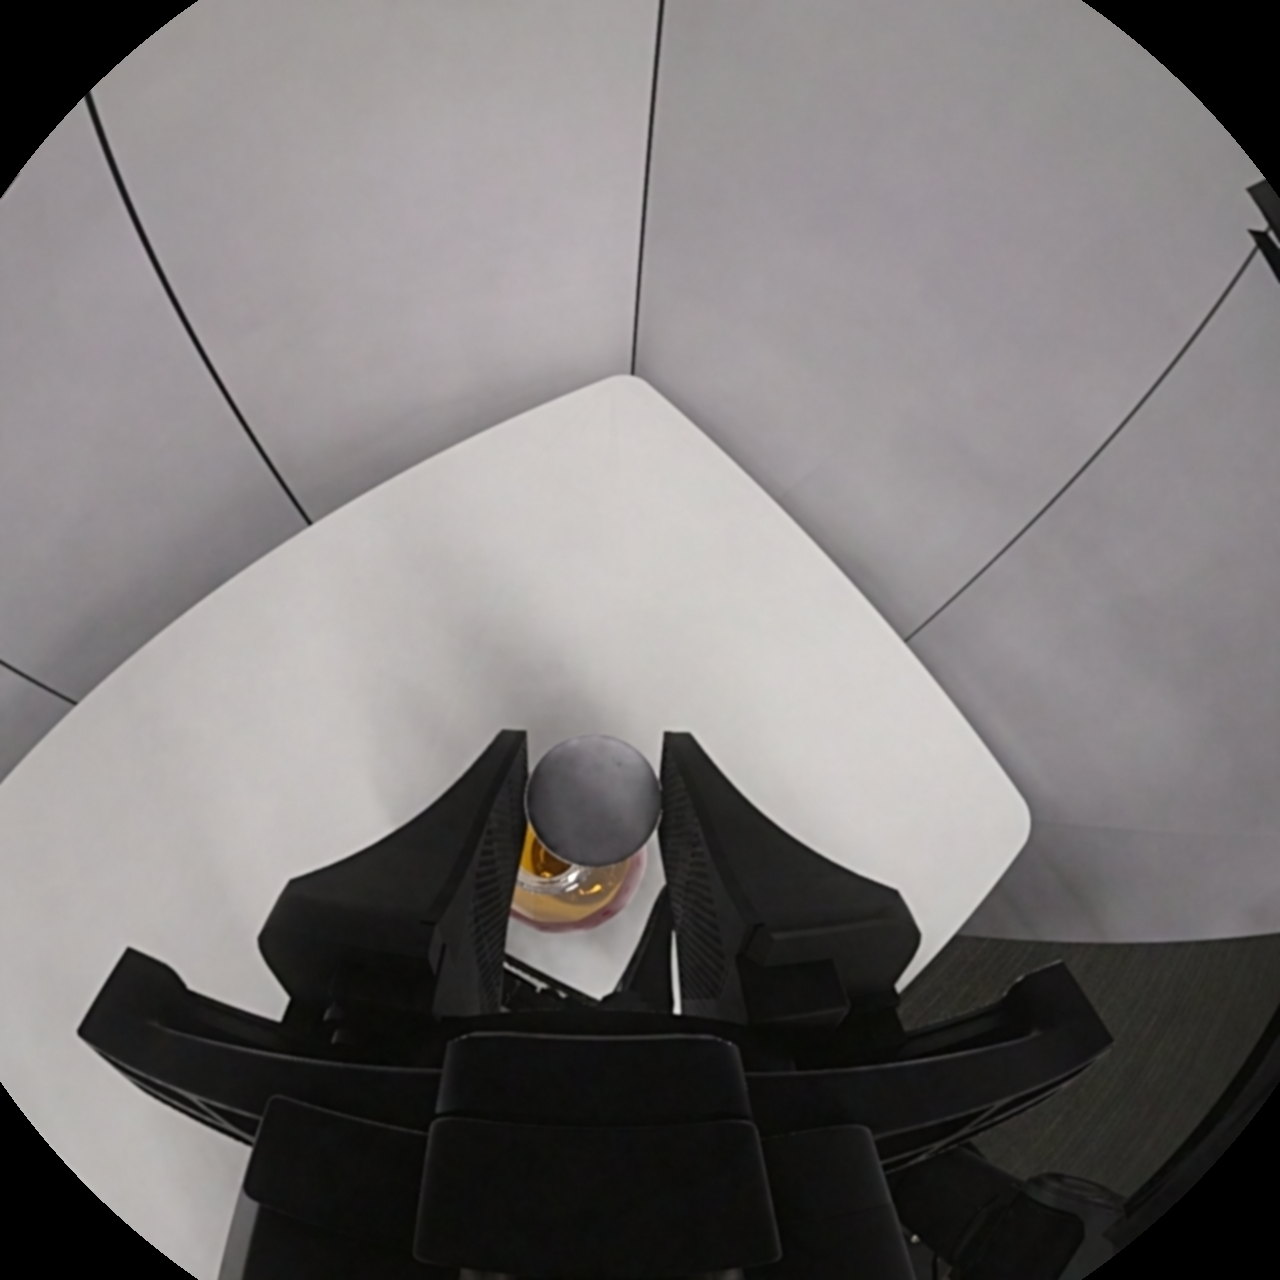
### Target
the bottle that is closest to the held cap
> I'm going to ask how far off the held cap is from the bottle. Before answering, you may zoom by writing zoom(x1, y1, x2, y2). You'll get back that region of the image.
zoom(430, 680, 790, 1040)
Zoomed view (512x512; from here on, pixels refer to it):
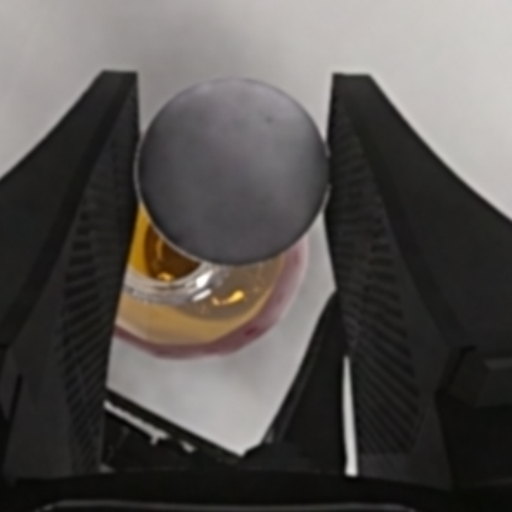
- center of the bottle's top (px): [155, 226]
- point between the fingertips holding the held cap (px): [234, 120]
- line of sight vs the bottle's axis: 7.7°
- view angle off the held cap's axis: 6.8°
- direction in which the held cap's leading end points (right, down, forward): [-0.05, 0.41, 0.91]

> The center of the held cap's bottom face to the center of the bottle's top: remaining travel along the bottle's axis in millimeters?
Can't tell exactly when looking along the axis: about 10 to 25 mm. A look from the side would help.
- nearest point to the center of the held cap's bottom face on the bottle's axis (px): [145, 221]
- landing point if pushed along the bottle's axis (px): [236, 187]

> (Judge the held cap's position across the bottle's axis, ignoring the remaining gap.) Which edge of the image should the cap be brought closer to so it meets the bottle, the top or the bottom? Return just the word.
bottom

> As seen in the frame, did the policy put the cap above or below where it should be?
Above

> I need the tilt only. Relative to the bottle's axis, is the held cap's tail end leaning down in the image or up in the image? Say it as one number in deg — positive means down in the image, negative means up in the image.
0.2
